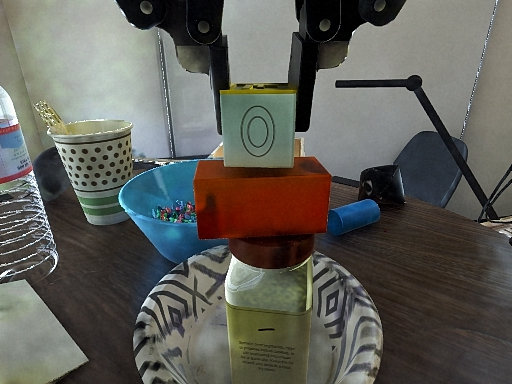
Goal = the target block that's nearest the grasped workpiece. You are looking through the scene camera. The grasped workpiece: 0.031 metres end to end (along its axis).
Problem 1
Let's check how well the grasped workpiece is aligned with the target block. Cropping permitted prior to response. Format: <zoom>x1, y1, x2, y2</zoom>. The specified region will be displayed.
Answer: <zoom>180, 20, 410, 250</zoom>
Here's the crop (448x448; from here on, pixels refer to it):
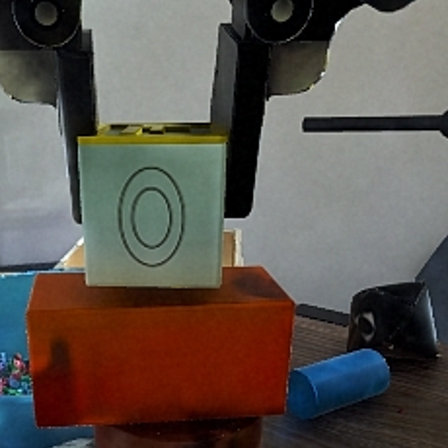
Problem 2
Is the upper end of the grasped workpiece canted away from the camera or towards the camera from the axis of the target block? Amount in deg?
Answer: towards, 1°
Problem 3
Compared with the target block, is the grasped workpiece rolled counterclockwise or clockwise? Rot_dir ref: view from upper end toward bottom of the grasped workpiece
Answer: clockwise
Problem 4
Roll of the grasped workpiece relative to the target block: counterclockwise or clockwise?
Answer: clockwise
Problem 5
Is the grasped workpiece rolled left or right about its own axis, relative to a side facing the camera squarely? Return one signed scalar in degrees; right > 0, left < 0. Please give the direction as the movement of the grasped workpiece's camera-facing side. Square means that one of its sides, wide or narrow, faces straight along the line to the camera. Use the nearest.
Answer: -5
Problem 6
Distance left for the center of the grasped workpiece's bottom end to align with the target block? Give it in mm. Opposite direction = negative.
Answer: 0.3
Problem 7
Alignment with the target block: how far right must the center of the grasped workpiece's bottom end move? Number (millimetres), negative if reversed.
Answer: -0.3
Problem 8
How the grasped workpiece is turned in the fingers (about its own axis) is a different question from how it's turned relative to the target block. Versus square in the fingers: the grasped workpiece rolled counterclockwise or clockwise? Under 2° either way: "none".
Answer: clockwise
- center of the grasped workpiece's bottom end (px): (157, 267)
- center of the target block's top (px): (156, 285)
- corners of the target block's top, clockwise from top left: (34, 271), (263, 264), (297, 301), (23, 312)
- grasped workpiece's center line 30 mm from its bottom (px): (156, 133)
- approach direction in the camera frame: [0.01, 0.92, 0.39]
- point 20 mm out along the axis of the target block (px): (156, 200)
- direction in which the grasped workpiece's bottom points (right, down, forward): [0.02, 0.92, 0.40]
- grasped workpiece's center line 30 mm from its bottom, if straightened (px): (157, 133)
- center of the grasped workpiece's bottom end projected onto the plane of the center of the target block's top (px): (157, 285)
